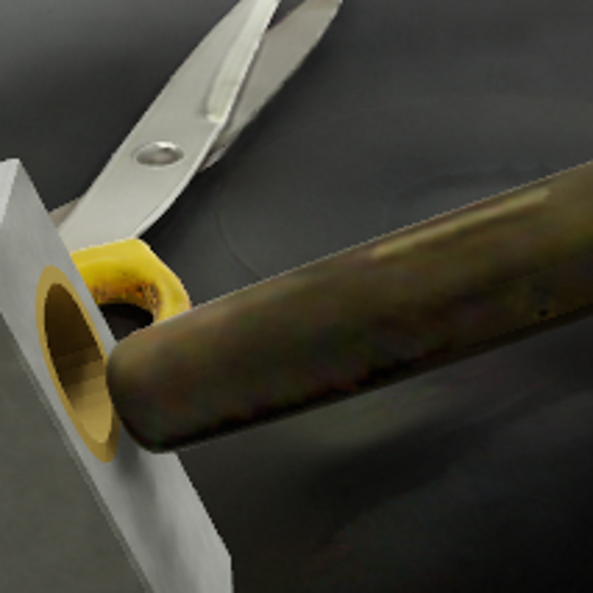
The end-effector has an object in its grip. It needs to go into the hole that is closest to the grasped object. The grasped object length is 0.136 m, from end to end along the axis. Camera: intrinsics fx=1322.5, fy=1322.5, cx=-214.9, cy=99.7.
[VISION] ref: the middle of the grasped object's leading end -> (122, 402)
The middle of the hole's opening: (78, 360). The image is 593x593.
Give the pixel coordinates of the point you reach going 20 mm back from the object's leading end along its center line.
(320, 332)
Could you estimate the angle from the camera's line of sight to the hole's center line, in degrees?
74
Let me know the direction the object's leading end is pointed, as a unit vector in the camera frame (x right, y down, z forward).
[-0.80, 0.42, 0.43]
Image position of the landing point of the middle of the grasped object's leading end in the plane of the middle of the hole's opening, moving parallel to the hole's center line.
(105, 407)
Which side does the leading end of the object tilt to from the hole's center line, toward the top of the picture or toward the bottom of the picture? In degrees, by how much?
2° down
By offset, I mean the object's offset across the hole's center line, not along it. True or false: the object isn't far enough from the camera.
False
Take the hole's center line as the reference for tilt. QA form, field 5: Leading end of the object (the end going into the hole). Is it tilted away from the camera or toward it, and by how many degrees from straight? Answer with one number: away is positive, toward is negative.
3°
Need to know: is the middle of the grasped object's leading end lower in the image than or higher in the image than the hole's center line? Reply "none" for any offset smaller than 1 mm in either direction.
lower
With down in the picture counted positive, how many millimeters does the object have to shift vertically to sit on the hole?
-5.1 mm
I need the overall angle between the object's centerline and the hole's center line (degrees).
3
